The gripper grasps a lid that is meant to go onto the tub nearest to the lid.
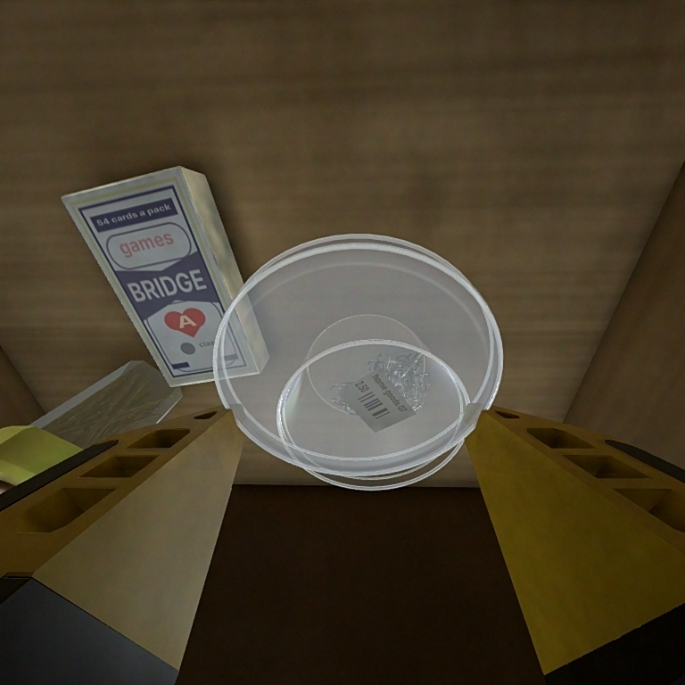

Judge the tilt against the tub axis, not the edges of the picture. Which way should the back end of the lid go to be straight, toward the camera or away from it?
Toward the camera, by 5°.
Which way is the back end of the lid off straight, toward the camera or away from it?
Away from the camera, by 5°.
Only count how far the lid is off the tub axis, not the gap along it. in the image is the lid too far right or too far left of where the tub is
too far left
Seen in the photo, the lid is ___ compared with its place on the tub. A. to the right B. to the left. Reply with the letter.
B
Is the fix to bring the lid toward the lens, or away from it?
Away from the lens, 33.5 mm.
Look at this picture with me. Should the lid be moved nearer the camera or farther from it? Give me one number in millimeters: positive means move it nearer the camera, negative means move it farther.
-33.5 mm
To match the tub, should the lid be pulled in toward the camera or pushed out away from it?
Pushed out
